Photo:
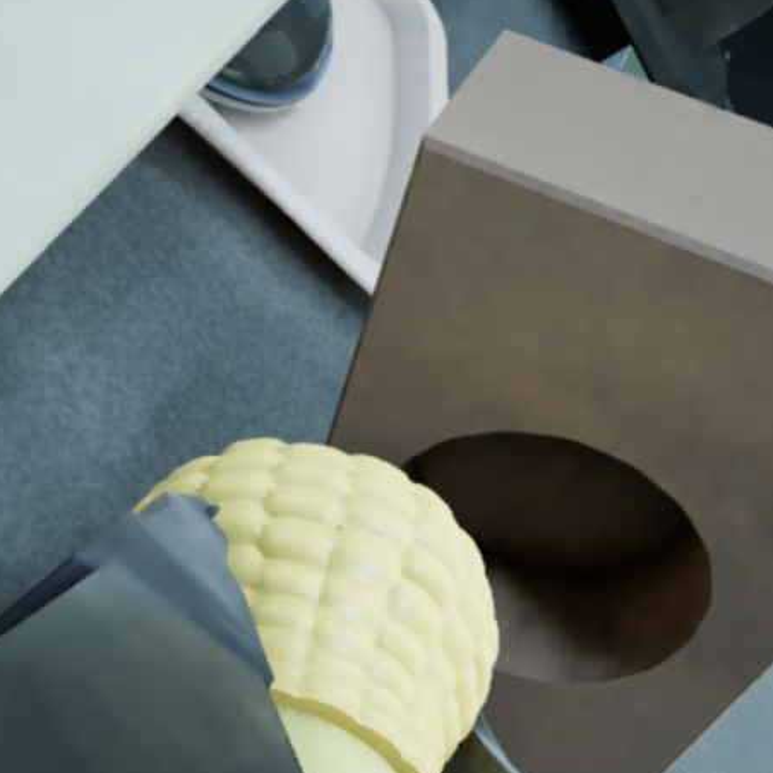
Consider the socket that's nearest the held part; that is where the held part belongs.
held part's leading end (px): (303, 586)
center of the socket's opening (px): (529, 568)
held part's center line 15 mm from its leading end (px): (279, 696)
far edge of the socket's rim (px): (481, 665)
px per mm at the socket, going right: 8.4
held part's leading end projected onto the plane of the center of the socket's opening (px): (366, 466)
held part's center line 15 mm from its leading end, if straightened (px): (245, 697)

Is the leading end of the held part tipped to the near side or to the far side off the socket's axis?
far side

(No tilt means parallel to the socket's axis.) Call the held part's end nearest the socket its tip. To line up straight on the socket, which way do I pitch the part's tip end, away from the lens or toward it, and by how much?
Toward the lens, 7°

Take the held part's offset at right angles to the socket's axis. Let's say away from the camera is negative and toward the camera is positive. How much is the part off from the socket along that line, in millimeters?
+6.0 mm

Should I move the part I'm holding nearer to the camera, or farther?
I should move it farther.

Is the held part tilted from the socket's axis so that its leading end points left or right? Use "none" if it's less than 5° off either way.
left

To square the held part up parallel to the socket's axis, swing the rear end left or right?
left
